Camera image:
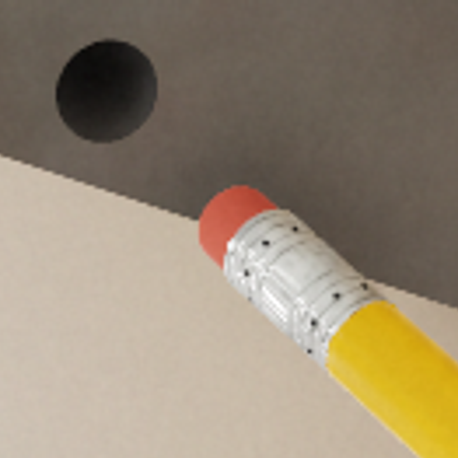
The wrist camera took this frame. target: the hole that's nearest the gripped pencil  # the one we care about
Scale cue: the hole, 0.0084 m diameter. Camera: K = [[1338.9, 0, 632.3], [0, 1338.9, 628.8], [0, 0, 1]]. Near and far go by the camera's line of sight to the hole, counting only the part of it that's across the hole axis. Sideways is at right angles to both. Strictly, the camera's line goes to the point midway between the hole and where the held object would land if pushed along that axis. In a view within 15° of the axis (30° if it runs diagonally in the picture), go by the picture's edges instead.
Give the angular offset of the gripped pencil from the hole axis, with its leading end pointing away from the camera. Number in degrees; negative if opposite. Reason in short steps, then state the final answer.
If it were straight, the gripped pencil would be seen about 42° from end-on
It's seen about 49° from end-on
Its back end leans 49 - 42 = 7° farther from the camera, so its leading end points closer to the camera
Final answer: -7
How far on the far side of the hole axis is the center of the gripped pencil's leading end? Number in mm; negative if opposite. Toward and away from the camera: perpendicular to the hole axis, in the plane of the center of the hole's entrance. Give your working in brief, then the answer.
Leading end at (228, 219), hole at (108, 92)
Gap along the axis ≈ 13.3 mm
Pushed straight in, it lands at (145, 136)
Its miss has a component of 57.4 px farther from the camera
Scale that way ≈ 11.08 px/mm
Offset = 57.4 / 11.08 = 5.2 mm
Final answer: +5.2
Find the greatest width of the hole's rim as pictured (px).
106
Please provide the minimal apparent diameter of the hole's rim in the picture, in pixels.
97
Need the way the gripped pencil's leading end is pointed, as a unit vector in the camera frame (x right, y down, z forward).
[-0.70, -0.65, 0.30]
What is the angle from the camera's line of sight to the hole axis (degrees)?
36
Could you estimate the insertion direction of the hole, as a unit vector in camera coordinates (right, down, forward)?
[-0.65, -0.64, 0.41]
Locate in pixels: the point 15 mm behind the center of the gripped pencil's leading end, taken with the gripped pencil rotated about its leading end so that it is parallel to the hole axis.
(334, 323)
